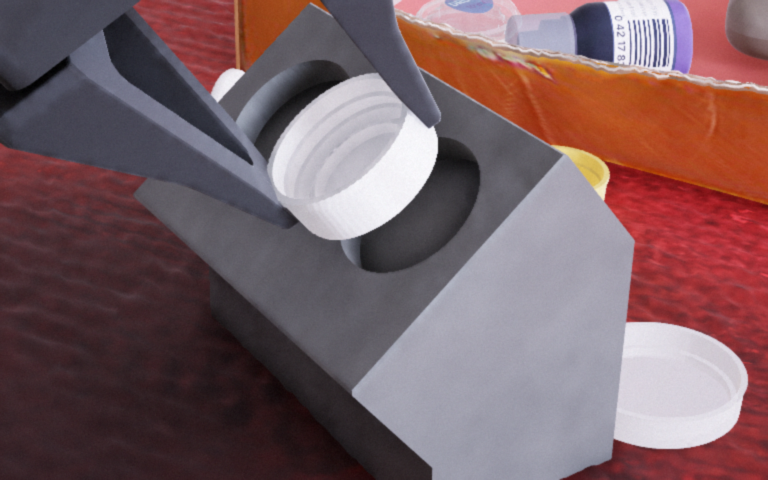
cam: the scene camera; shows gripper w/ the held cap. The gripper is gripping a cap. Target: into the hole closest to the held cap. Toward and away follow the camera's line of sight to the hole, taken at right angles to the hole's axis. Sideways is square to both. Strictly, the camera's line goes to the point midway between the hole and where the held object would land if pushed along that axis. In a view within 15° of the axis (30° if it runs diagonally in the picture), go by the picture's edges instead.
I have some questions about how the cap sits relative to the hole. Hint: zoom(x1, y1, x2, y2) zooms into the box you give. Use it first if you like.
zoom(230, 40, 570, 380)
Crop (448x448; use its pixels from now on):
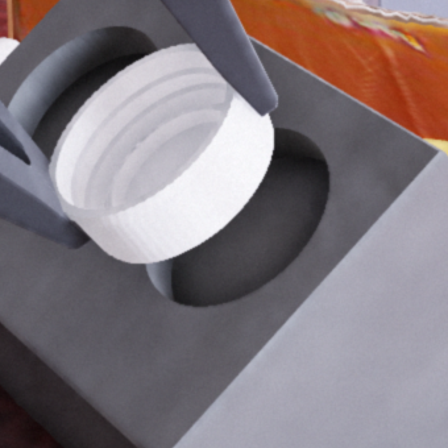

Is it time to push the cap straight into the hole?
Not yet. Tilt the cap's back end 6° towards the camera, pivoting on its leading end. Shift the cap 2.1 mm right and 1.7 mm away from the camera. Then slide it straight in.

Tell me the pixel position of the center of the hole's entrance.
[235, 215]

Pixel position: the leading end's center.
[188, 184]

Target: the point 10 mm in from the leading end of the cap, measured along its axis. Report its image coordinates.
[153, 143]

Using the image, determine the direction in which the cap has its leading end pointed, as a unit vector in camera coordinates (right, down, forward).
[0.55, 0.61, 0.58]

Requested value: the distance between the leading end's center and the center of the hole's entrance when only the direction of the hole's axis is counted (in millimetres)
12.8

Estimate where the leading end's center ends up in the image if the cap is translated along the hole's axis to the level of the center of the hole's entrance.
[230, 229]
